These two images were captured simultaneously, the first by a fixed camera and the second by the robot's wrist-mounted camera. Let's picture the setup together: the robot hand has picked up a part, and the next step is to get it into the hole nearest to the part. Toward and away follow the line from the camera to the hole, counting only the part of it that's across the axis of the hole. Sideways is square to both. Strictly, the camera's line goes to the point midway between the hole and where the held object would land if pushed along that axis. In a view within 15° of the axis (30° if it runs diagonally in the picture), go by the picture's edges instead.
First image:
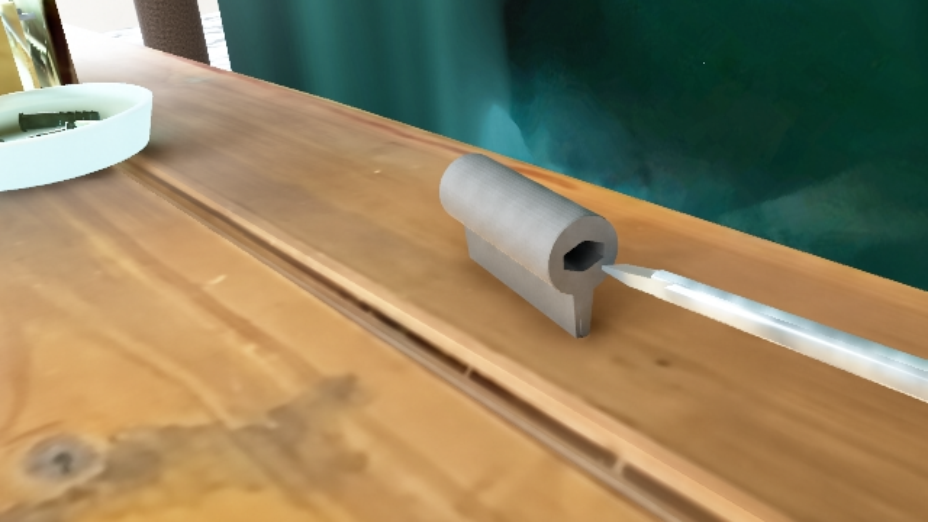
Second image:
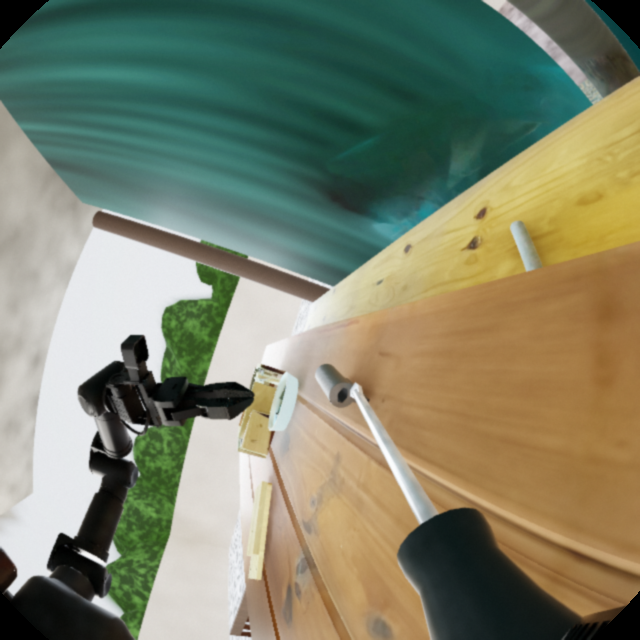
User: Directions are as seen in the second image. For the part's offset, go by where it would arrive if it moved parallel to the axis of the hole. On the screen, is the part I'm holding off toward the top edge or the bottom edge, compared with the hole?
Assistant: top
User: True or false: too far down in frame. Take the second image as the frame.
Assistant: False
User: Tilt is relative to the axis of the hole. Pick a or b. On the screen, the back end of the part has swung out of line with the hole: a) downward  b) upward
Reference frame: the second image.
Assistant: b
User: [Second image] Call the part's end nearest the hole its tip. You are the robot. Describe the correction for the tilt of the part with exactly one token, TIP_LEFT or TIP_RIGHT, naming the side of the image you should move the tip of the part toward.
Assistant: TIP_LEFT
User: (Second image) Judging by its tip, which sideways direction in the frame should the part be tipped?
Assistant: Left
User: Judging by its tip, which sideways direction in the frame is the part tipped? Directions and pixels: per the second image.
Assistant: Right
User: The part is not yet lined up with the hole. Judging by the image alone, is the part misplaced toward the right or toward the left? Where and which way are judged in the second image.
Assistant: Toward the right
